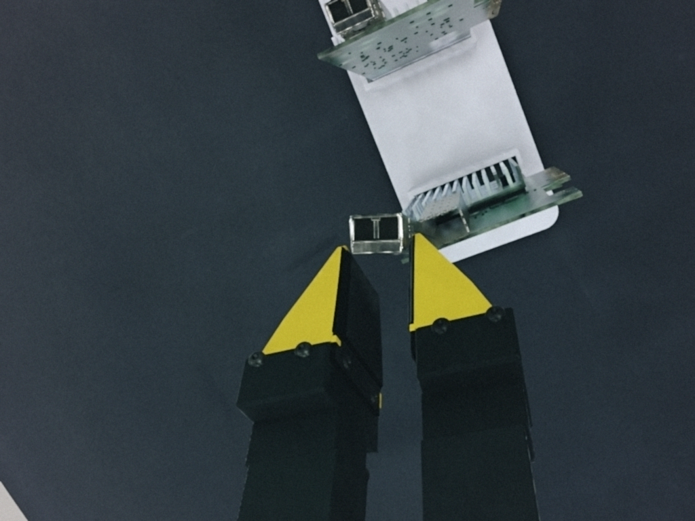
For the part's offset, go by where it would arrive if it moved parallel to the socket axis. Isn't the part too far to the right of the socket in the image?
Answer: No

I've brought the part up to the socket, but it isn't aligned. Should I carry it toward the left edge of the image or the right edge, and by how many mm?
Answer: The right edge, 9 mm

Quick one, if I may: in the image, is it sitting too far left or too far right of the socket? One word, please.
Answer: left

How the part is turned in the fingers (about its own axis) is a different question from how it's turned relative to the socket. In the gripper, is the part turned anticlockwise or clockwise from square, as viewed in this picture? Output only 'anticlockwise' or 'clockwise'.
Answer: clockwise

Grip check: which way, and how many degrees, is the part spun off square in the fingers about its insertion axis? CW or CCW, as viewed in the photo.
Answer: CW 11.2°

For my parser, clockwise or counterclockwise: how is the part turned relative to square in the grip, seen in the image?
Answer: clockwise

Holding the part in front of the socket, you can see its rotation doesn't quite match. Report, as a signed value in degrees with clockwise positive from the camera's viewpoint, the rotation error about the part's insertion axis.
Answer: +19.0 degrees

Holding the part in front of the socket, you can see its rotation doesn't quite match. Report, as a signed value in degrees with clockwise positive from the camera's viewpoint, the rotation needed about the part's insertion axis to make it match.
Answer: -19.0 degrees

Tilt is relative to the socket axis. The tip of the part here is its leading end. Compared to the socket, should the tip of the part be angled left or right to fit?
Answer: Left.

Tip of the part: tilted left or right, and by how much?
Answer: Right by 5.8°

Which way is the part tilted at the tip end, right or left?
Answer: Right

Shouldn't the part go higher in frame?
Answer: Yes

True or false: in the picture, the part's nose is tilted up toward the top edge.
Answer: False

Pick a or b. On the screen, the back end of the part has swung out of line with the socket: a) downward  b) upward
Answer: b

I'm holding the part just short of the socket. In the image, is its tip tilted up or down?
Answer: Down
